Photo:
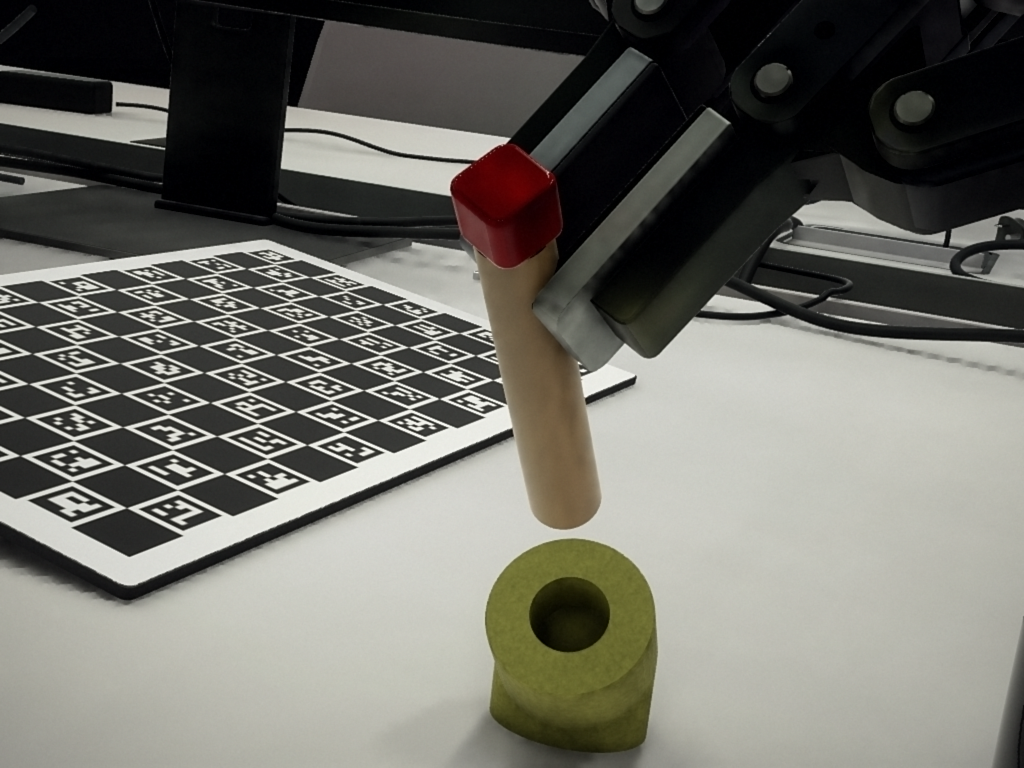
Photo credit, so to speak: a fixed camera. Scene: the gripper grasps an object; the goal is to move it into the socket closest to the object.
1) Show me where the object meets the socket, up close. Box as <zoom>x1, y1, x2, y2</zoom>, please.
<zoom>360, 300, 790, 730</zoom>
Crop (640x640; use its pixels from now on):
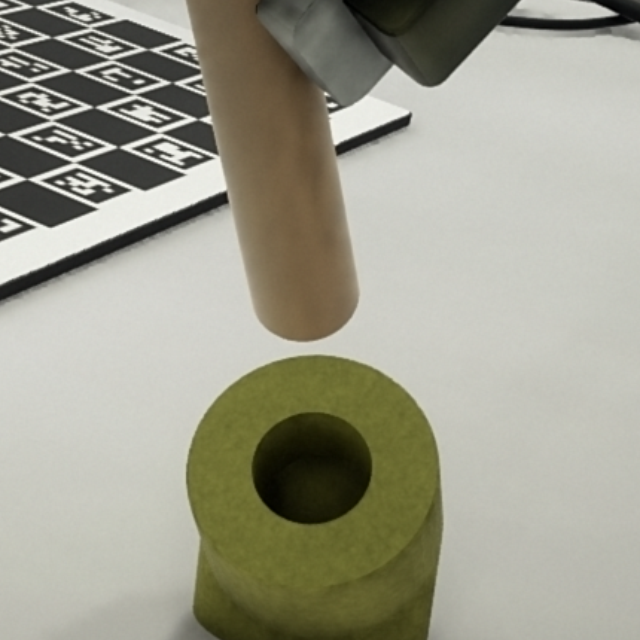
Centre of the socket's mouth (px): (311, 467)
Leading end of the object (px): (305, 293)
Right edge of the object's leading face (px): (359, 283)
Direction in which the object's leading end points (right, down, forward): [0.13, 0.54, 0.83]
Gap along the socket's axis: 43.2 mm
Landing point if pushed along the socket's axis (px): (331, 443)
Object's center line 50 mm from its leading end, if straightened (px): (264, 54)
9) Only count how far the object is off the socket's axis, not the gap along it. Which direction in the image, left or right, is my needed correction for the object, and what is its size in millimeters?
Left, 3.2 mm
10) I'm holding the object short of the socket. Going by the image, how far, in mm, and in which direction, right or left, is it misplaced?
3.2 mm, right
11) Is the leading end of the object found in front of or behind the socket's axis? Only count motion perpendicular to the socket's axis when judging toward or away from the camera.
Behind
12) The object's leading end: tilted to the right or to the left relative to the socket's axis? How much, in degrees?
Right, 1°
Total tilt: 1°
